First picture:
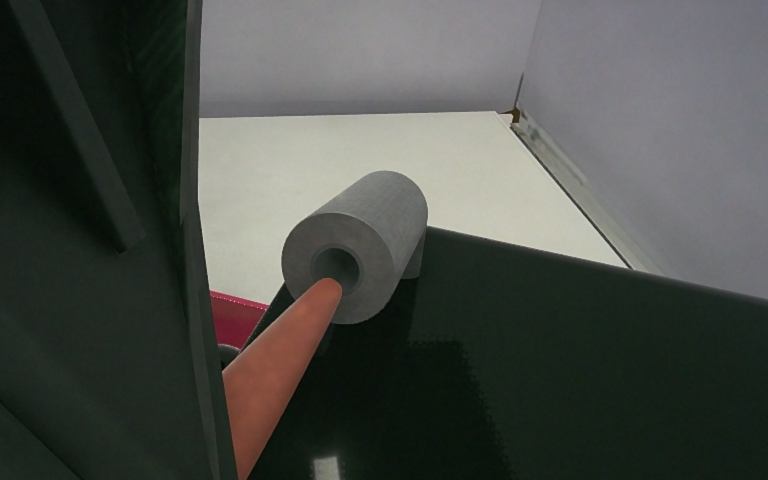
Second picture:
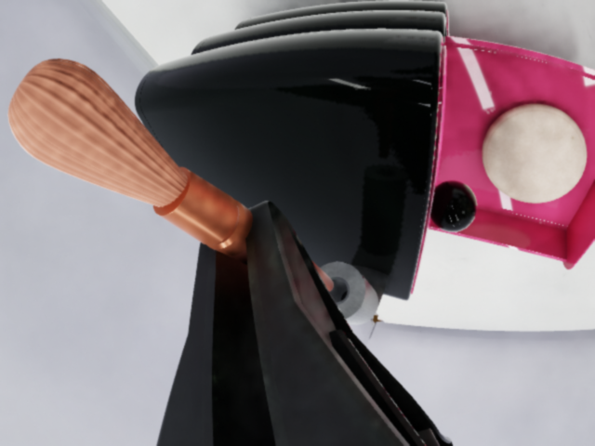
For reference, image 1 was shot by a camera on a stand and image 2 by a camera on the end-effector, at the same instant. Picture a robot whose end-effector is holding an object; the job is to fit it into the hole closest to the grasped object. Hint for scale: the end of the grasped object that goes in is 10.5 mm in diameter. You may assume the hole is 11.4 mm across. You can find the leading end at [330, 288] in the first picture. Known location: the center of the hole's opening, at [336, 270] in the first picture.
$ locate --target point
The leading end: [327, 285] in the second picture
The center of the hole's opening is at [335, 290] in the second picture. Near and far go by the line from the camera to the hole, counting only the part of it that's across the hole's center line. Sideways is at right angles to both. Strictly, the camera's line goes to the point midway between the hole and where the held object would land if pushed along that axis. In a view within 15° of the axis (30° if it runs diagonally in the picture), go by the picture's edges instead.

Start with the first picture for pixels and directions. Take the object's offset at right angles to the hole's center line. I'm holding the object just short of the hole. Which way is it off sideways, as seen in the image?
Right.

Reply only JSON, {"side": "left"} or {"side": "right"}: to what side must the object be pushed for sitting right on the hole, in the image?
{"side": "left"}

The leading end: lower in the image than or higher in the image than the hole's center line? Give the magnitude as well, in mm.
0.7 mm lower

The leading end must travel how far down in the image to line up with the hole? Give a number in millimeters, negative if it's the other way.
-0.7

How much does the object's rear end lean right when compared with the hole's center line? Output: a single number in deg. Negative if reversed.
1
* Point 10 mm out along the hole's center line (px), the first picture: [323, 286]
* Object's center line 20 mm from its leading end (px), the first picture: [298, 330]
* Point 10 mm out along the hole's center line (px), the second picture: [330, 287]
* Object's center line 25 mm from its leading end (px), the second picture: [308, 274]
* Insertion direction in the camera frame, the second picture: [0.37, 0.36, 0.86]
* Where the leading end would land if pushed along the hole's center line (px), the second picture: [333, 288]
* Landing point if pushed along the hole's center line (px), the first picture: [342, 273]
